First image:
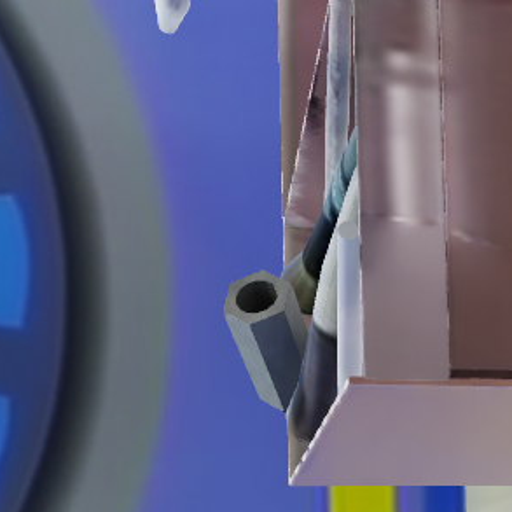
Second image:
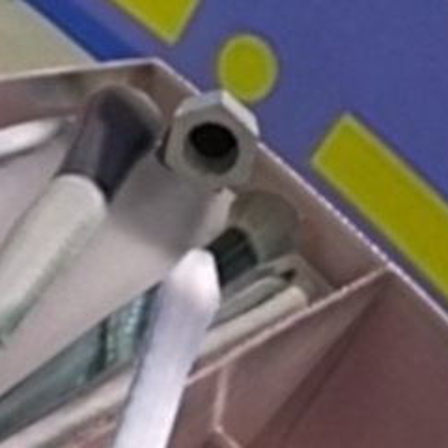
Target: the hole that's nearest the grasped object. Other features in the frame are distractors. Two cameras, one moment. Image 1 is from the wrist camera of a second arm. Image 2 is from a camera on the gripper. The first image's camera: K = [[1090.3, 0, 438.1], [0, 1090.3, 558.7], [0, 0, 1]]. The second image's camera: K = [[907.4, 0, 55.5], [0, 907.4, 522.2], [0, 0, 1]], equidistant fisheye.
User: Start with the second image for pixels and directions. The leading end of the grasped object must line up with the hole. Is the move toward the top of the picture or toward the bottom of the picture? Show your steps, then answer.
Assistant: Leading end at [200, 258], hole at [210, 149]
Gap along the axis ≈ 94.6 mm
Pushed straight in, it lands at [213, 162]
Its miss has a component of 12.9 px toward the bottom of the picture
Scale that way ≈ 3.93 px/mm
Offset = 12.9 / 3.93 = 3.3 mm
Final answer: up

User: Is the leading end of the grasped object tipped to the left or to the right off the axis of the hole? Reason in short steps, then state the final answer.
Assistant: Leading end at [200, 258]
30 mm back along its center line: [149, 409]
If it were straight, that would be at [190, 323]
The difference has a component of 37.8 px to the left
At about 8.12 px/mm, that's 37.8 / 8.12 = 4.7 mm
Its tail end leans asin(4.7 / 30) = 9° that way, so its leading end points to the right
Final answer: right

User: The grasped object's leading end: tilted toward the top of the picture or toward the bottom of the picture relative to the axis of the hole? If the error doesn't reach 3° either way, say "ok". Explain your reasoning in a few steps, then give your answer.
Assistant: Leading end at [200, 258]
30 mm back along its center line: [149, 409]
If it were straight, that would be at [190, 323]
The difference has a component of 100.0 px toward the bottom of the picture
At about 7.51 px/mm, that's 100.0 / 7.51 = 13.3 mm
Its tail end leans asin(13.3 / 30) = 26° that way, so its leading end points toward the top of the picture
Final answer: up

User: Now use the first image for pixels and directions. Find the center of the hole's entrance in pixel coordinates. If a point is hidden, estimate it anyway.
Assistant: [256, 296]

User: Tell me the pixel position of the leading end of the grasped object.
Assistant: [166, 29]

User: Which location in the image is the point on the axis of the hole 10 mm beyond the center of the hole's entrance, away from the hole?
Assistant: [248, 274]

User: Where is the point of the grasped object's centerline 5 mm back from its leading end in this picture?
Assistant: [170, 10]

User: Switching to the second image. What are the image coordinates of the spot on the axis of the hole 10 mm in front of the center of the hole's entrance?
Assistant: [209, 155]

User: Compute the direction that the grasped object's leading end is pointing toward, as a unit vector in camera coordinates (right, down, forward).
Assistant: [0.31, -0.82, 0.48]

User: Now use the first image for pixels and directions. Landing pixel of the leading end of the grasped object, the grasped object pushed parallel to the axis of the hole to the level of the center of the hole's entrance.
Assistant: [263, 290]

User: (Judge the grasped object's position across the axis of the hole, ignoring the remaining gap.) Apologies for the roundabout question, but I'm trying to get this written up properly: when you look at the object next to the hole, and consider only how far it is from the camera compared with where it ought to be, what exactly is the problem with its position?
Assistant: It's too far from the camera

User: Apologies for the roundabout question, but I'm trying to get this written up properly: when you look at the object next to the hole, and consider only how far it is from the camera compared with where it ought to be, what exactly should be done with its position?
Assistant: Move it closer to the camera
